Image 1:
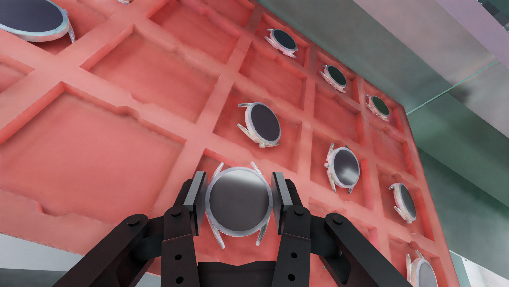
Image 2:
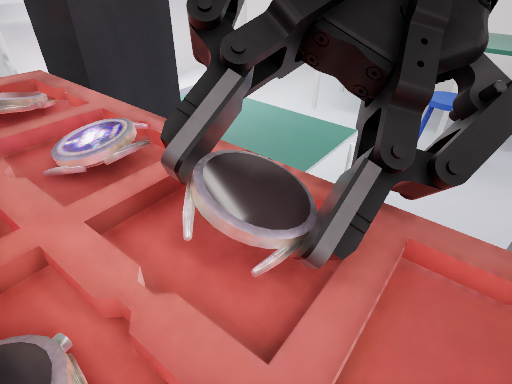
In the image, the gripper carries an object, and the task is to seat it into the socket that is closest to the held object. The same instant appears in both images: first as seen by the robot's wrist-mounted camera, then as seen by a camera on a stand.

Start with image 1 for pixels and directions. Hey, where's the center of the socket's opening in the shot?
[243, 210]
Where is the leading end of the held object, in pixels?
[238, 201]
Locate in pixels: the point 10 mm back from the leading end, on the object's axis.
[239, 199]
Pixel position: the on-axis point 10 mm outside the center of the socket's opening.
[249, 207]
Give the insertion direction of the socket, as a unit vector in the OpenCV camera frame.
[-0.47, 0.46, 0.76]
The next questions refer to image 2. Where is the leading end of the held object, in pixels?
[248, 208]
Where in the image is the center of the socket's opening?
[228, 222]
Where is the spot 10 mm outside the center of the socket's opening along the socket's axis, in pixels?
[228, 202]
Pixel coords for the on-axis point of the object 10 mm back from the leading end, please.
[258, 187]
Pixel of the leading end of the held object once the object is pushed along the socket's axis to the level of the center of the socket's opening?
[248, 232]
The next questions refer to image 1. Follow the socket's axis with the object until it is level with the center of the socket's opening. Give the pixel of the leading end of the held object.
[231, 205]
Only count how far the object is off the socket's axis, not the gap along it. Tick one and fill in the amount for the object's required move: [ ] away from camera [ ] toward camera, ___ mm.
Away from camera, 7.0 mm
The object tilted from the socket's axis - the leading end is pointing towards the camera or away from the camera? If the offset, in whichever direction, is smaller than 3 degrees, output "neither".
Away
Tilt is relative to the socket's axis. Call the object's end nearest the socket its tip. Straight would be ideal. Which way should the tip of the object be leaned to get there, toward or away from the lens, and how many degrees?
Toward the lens, 19°
